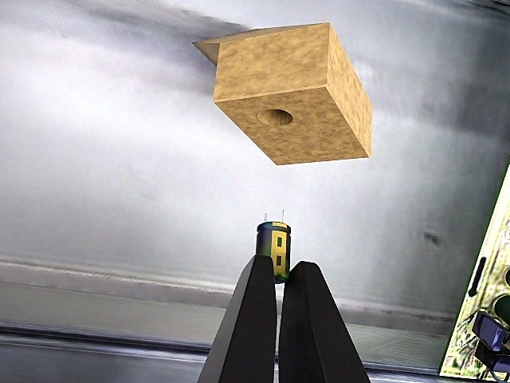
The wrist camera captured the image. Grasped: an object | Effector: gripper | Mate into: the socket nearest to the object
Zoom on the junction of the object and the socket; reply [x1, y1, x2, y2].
[170, 10, 440, 280]
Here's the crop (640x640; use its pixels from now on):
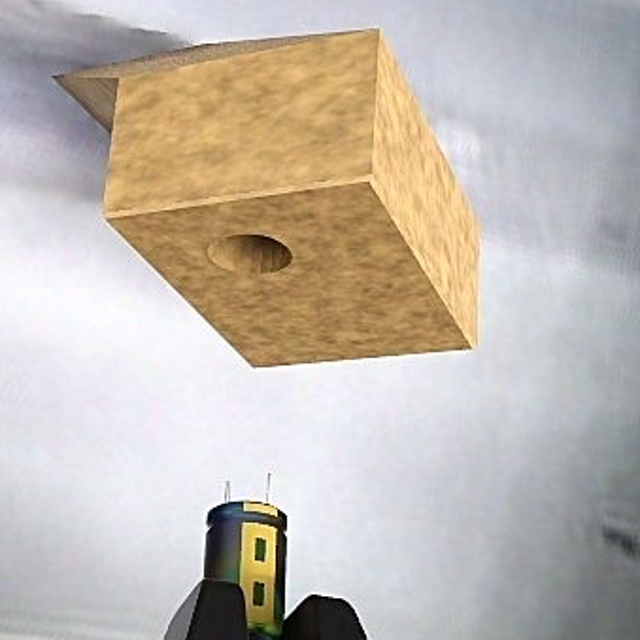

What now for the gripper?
Tilt the object's back end 6° away from the camera, pivoting on its leading end. Shift the object 1.9 mm left and 8.4 mm away from the camera. Then slide it straight in.

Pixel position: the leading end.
[249, 477]

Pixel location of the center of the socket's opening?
[250, 254]

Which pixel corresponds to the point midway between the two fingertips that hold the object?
[246, 606]

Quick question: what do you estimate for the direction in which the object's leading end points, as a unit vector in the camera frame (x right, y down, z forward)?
[0.06, -0.90, 0.43]

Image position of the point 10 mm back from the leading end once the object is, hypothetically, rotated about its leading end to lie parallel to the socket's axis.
[241, 571]

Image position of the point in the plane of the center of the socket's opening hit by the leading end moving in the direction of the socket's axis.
[269, 221]

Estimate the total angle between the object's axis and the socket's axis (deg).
6°
